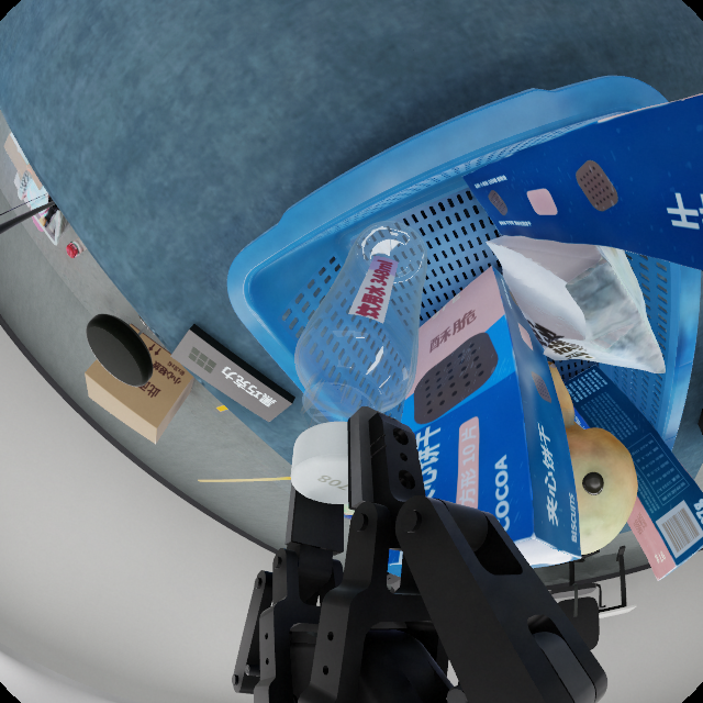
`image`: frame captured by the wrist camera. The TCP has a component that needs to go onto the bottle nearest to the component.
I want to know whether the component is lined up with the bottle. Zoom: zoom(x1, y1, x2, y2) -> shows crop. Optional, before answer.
zoom(280, 380, 430, 530)
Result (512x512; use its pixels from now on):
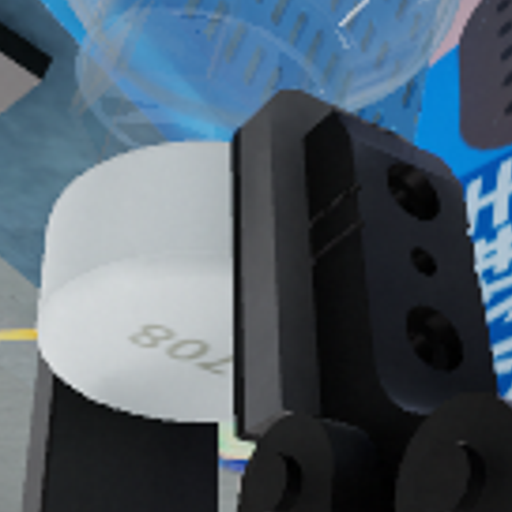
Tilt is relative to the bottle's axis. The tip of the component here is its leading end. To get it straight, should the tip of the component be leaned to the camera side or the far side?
Lean it 6.3° to the camera side.
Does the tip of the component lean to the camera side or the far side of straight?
It leans to the far side, by 6.3°.
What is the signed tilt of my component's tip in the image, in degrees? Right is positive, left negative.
-13.5°
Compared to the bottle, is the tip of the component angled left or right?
Left.
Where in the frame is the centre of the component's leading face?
[205, 232]
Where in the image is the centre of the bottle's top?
[188, 151]
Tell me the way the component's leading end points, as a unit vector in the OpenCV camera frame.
[-0.02, -0.62, 0.79]
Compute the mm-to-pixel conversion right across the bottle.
8.3
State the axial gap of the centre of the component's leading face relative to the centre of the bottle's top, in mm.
10.2 mm
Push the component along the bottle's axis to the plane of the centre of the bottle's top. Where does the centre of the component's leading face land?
[227, 163]
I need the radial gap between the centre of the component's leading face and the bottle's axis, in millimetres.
4.8 mm
